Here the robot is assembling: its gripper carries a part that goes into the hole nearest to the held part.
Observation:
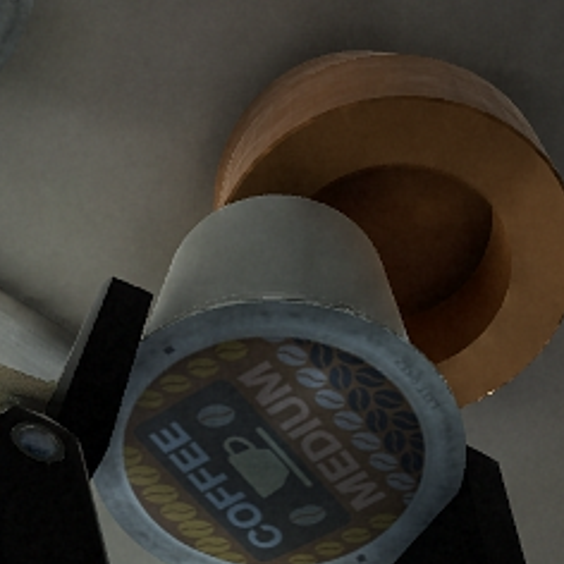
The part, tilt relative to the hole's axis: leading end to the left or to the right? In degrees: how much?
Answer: 0°
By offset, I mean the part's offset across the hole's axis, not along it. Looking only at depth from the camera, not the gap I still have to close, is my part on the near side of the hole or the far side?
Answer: It's on the near side.
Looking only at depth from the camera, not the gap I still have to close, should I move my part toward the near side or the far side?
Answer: Toward the far side.
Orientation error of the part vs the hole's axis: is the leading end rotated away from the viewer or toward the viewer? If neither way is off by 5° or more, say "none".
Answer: none
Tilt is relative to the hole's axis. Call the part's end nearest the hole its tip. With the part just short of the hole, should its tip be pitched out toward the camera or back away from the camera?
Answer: Back away from the camera
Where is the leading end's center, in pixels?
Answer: [275, 290]
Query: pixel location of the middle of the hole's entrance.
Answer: [390, 274]
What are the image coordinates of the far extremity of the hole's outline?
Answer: [393, 374]
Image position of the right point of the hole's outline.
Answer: [511, 265]
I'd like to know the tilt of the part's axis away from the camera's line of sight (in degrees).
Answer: 31
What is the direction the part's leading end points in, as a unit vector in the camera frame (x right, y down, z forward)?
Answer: [0.11, -0.57, 0.82]
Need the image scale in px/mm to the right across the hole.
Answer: 5.8
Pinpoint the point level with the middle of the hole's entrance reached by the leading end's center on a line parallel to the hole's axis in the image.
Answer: [276, 264]
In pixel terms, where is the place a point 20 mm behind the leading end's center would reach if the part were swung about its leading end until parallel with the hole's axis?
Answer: [272, 350]
